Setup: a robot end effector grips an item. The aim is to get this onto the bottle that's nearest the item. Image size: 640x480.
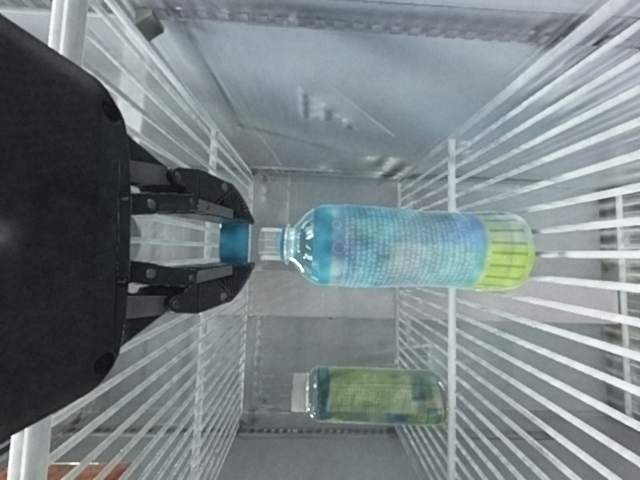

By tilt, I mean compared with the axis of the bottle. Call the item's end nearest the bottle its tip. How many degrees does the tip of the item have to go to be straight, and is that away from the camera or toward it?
17°, toward the camera

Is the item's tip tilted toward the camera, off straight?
No.

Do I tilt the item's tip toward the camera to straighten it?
Yes.
